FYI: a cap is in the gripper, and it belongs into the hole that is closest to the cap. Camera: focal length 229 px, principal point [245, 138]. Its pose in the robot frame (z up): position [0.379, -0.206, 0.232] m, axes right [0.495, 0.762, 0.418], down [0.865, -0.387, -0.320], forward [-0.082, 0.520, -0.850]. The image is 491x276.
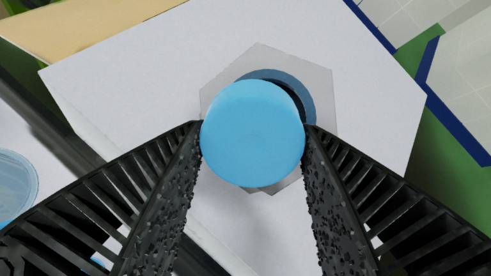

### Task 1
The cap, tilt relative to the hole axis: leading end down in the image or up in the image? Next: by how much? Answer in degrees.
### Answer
Up, 24°
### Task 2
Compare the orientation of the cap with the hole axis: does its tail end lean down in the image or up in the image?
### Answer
Down
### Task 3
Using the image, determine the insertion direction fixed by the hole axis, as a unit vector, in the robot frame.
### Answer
[0.00, 0.70, -0.71]
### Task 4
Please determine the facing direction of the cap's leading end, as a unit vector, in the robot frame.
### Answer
[-0.45, 0.67, -0.60]
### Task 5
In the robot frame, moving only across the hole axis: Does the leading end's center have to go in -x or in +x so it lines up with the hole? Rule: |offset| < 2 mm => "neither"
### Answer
-x
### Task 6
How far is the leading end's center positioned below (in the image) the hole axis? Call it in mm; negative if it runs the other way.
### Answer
3.1
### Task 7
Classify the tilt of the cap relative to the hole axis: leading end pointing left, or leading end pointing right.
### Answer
Left
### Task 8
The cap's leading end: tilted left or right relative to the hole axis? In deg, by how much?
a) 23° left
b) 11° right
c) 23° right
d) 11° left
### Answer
d
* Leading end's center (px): [252, 125]
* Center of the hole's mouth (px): [264, 119]
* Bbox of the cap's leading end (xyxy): [206, 78, 299, 164]
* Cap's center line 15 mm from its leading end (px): [251, 145]
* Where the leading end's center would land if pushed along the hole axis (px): [264, 126]
